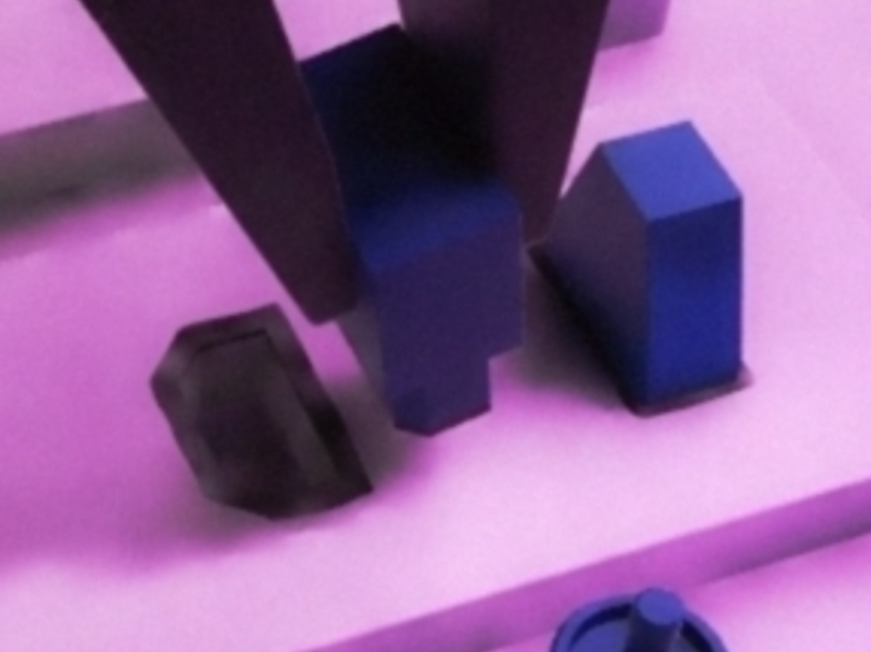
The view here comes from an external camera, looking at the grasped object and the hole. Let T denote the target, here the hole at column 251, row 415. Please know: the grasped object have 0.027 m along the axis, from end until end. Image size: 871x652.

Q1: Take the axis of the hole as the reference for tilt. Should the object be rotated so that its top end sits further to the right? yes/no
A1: yes

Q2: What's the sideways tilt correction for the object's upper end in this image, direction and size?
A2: Right, 8°
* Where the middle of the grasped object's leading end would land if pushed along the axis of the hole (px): [401, 400]

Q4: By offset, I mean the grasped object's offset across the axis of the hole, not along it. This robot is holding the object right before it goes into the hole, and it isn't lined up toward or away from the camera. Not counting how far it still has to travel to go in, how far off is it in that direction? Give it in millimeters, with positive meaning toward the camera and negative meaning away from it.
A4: -2.8 mm
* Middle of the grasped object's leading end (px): [407, 356]
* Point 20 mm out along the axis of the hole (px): [256, 248]

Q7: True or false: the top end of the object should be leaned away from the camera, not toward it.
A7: True

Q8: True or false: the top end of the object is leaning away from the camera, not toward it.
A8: False
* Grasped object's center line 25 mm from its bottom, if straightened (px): [433, 130]
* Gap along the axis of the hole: 5.7 mm
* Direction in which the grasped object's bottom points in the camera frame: [0.14, 0.48, 0.87]
